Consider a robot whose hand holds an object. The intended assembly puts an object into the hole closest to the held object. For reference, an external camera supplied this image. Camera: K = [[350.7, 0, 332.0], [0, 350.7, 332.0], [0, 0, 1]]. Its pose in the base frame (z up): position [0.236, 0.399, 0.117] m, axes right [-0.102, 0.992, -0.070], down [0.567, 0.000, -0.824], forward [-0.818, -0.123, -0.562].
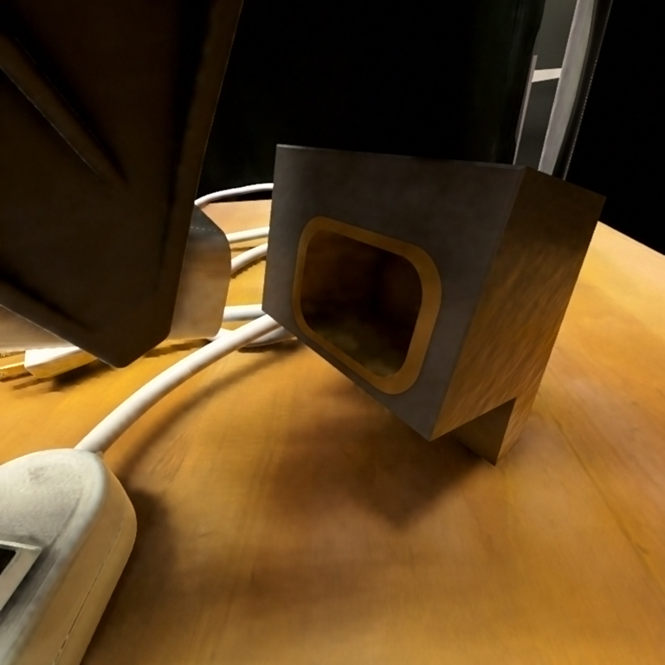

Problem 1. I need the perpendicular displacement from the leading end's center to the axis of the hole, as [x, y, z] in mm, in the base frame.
[18.9, 16.6, -2.7]

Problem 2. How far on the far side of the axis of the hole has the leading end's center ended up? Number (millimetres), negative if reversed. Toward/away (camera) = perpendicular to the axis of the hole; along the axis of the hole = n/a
23

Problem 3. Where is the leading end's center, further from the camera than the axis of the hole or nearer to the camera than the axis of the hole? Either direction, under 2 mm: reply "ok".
Further

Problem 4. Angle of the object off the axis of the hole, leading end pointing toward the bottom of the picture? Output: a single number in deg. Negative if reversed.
4

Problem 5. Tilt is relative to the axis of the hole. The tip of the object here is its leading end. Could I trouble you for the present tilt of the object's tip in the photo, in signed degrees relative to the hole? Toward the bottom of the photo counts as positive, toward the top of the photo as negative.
+4°

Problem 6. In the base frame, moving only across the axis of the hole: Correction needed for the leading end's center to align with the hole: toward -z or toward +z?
-z

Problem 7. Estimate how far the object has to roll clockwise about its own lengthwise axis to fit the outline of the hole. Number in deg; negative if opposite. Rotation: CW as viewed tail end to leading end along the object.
-8

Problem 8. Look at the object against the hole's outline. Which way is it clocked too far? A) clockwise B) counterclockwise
A

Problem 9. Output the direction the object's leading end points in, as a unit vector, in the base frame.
[-0.63, 0.69, -0.36]

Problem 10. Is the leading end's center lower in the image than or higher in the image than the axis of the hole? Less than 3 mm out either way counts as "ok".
Higher

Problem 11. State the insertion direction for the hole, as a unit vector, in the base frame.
[-0.65, 0.70, -0.30]

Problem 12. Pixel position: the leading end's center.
(197, 263)

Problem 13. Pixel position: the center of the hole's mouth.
(349, 298)

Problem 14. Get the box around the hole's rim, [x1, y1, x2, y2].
[300, 229, 422, 375]

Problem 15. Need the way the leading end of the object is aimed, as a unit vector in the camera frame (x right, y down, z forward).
[0.77, -0.06, 0.63]

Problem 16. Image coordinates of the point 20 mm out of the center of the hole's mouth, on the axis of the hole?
(286, 304)

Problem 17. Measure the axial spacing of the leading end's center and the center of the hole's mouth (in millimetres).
33 mm

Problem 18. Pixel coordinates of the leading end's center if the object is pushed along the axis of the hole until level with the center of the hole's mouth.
(300, 263)

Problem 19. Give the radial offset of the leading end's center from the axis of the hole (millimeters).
25 mm
